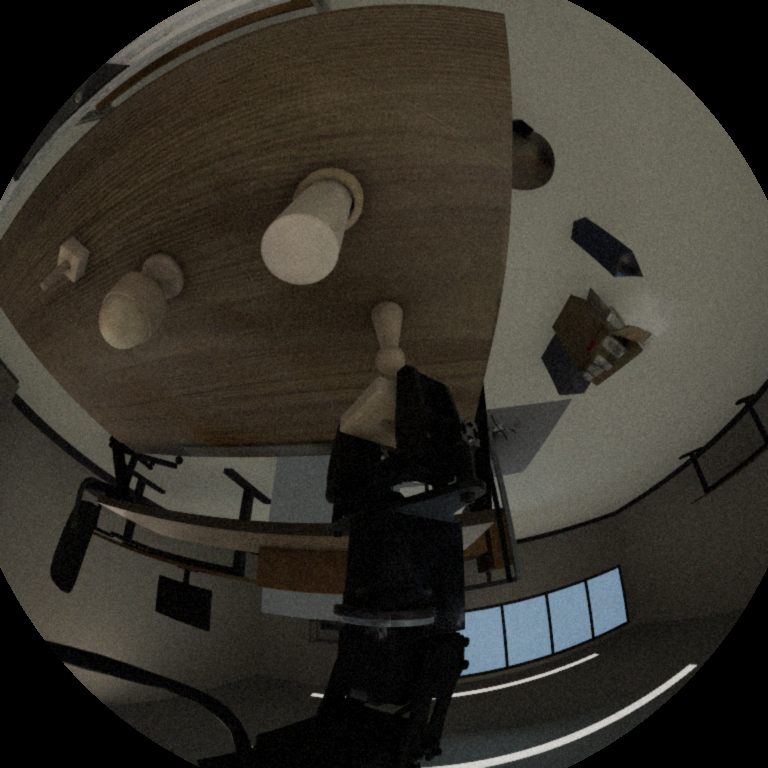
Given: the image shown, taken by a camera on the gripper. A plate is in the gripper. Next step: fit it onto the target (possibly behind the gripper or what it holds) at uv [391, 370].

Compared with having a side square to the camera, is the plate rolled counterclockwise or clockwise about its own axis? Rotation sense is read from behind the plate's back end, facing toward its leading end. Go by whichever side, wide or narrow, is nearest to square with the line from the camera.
Clockwise
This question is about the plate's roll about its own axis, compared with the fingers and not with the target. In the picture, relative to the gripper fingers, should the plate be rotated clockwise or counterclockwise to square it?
It should be rotated clockwise.
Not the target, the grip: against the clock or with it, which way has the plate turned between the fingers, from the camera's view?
against
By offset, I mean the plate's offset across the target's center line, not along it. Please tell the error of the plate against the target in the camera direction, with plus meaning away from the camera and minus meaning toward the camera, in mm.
-7 mm
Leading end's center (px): [394, 410]
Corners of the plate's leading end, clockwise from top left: [377, 373], [452, 403], [407, 437], [340, 416]
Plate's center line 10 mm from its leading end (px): [394, 426]
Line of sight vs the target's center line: 47°
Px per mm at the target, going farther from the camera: 1.1
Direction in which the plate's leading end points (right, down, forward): [0.02, -0.77, 0.63]
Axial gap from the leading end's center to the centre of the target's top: 36 mm
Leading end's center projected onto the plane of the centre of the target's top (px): [391, 363]
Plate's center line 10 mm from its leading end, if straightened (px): [395, 426]
